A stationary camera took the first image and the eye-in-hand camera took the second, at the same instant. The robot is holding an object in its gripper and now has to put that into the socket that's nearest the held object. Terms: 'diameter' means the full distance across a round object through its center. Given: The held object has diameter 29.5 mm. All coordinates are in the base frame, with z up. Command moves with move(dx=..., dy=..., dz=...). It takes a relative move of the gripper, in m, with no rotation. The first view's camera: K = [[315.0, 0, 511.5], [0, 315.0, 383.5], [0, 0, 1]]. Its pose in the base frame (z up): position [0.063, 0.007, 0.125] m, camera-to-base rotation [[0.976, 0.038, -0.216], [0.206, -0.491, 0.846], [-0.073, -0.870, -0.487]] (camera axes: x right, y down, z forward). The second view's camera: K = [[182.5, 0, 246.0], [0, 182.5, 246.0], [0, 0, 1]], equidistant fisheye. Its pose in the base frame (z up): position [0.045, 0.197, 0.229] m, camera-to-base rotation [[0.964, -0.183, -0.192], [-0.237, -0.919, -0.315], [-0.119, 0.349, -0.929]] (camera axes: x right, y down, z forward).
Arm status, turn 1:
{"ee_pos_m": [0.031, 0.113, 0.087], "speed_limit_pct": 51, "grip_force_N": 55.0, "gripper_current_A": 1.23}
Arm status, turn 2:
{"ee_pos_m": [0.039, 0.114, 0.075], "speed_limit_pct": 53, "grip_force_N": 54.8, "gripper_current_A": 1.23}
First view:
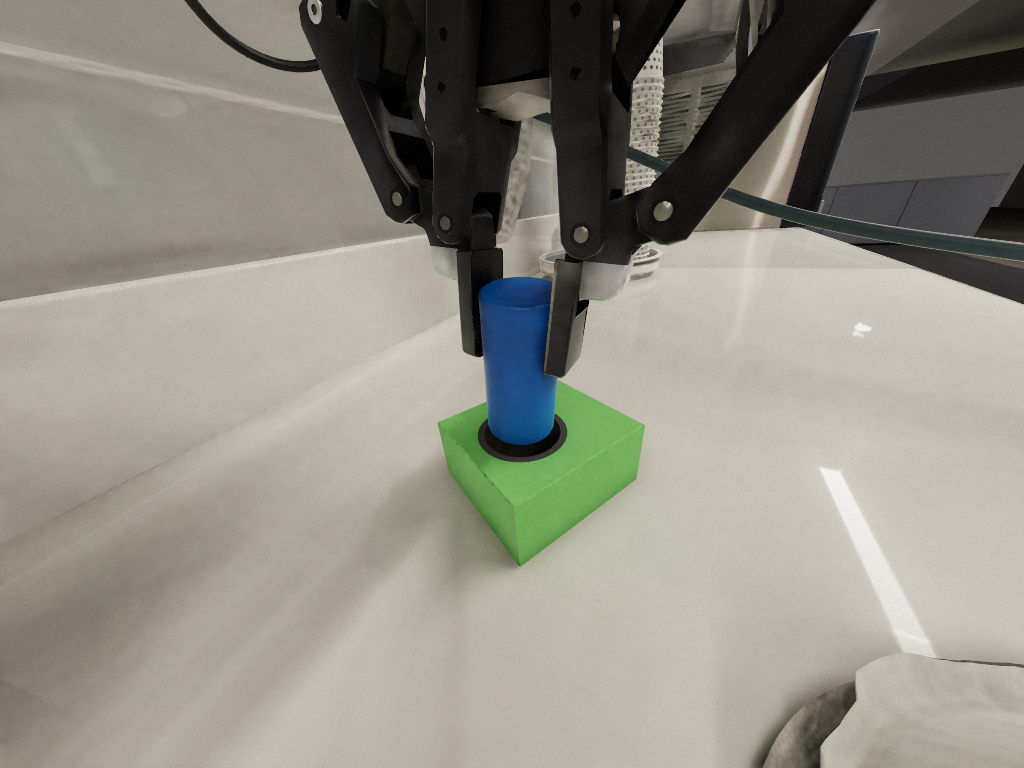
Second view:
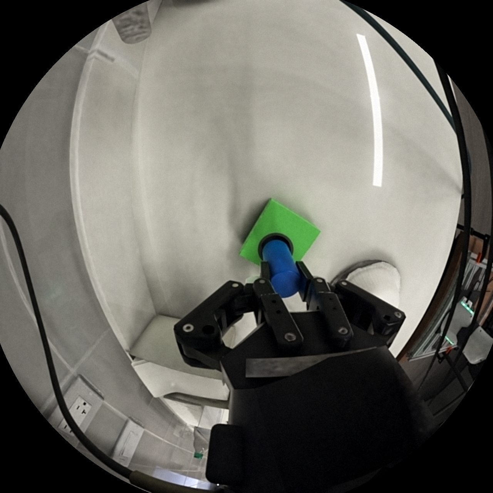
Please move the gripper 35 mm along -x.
move(dx=-0.035, dy=0.000, dz=0.000)
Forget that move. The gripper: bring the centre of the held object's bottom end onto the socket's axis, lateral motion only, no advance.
move(dx=0.000, dy=0.000, dz=0.000)
